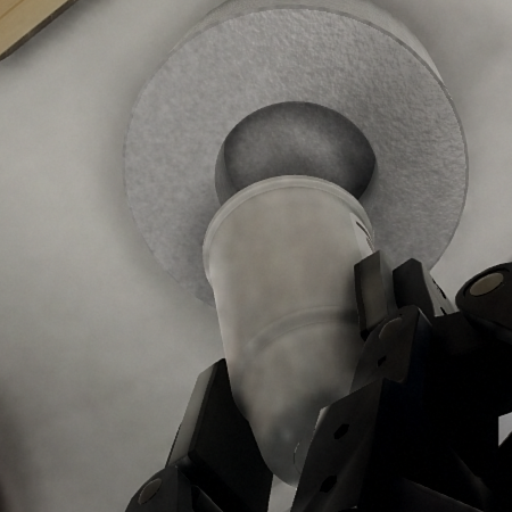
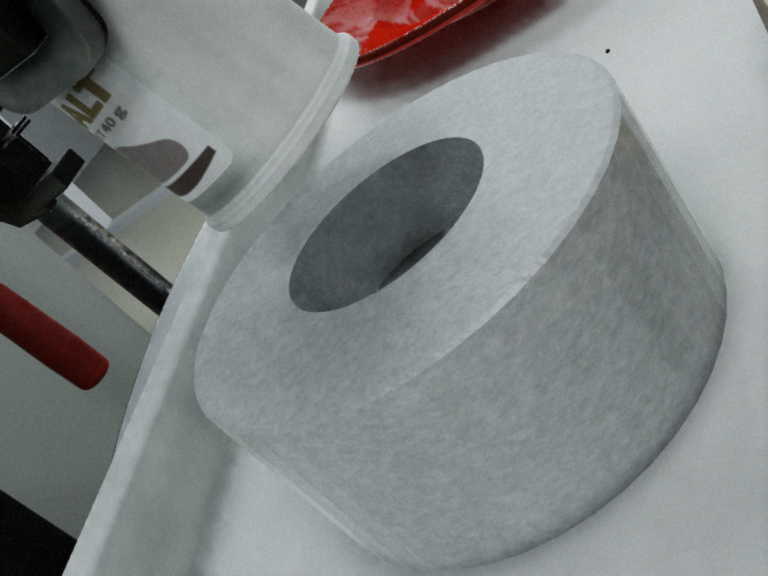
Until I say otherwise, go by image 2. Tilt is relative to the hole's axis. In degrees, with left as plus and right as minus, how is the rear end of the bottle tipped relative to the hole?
+12°
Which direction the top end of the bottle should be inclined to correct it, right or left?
It should be inclined to the right.
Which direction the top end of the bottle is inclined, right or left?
It is inclined to the left.
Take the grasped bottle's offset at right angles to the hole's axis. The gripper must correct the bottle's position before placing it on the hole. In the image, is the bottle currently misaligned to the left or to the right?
To the left
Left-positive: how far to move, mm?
-3.4 mm
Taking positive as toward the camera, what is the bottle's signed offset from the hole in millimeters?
-10.3 mm
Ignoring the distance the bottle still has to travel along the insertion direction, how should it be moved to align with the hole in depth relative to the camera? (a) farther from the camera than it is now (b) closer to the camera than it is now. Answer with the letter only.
b
